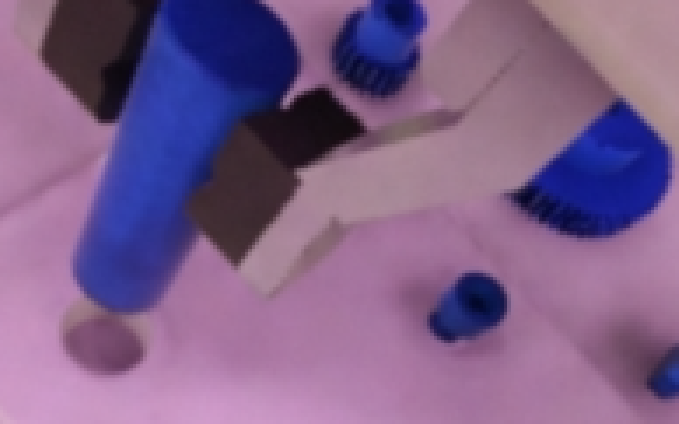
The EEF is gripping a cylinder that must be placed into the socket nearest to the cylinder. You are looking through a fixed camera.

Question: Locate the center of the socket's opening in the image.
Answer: (108, 331)

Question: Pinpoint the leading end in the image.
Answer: (122, 271)

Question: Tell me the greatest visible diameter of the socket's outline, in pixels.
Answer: 92 px

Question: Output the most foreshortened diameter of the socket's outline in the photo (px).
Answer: 82 px

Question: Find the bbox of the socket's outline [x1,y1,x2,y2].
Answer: [61, 291, 152, 374]

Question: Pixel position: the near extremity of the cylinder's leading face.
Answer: (113, 313)

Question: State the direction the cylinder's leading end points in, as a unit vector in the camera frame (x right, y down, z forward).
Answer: [-0.45, 0.42, 0.79]

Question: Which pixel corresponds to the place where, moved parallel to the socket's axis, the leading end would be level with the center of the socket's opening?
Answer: (109, 330)

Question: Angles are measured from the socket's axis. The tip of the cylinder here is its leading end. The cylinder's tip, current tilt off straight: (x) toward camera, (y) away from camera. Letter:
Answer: x

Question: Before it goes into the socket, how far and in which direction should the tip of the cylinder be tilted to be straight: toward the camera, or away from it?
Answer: 8° away from the camera

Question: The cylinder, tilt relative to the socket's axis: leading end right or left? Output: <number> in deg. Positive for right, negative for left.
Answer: -7
